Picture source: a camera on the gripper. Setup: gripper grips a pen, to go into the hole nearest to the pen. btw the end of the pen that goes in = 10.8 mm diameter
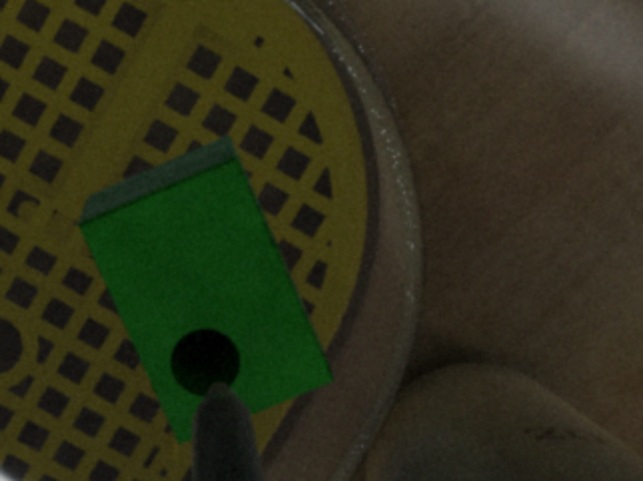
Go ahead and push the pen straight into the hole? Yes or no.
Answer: No. Shift the pen 2 mm left and 3 mm towards the camera. Then push it straight in.
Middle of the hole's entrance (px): (205, 362)
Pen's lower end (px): (219, 388)
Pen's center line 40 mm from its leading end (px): (226, 474)
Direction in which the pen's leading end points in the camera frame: [0.03, -0.15, 0.99]
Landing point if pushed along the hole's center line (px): (218, 377)
